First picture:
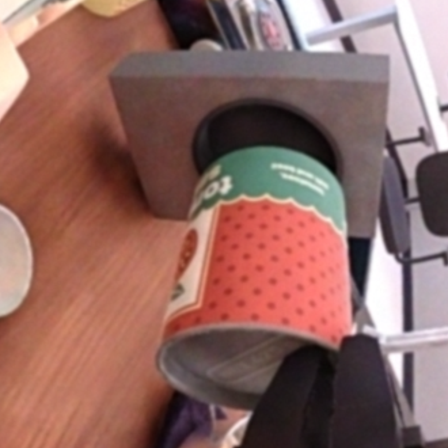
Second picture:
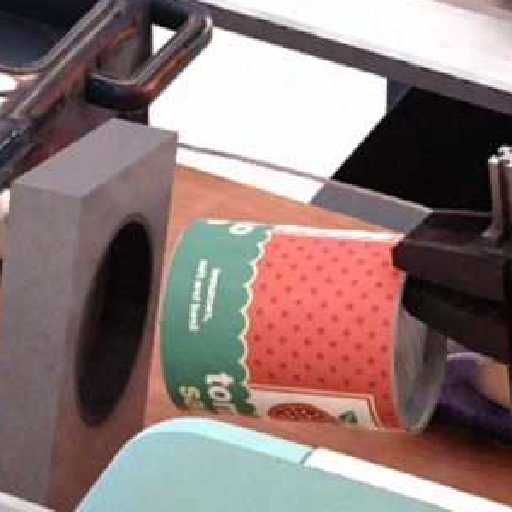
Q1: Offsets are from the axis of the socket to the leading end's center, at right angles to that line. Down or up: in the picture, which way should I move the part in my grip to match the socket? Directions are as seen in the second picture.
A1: down
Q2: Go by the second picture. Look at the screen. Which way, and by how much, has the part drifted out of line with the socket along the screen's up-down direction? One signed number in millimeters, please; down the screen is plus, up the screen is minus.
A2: -7.1 mm
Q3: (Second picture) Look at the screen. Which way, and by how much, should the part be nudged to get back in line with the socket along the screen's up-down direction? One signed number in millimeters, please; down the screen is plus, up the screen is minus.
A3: +7.1 mm
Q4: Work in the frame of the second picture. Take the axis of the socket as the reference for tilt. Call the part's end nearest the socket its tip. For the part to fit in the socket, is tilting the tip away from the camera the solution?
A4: No
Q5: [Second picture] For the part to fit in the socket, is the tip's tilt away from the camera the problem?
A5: Yes
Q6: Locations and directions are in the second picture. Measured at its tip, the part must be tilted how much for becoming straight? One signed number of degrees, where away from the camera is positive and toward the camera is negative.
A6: -3°
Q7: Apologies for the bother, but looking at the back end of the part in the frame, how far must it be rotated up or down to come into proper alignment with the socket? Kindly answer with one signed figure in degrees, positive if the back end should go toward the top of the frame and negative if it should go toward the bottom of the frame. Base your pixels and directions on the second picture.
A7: -7°
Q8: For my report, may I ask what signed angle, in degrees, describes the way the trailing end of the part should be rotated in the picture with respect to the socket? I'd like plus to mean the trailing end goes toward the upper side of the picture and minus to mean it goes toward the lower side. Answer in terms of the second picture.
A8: -7°
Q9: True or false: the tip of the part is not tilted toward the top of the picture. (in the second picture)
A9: True
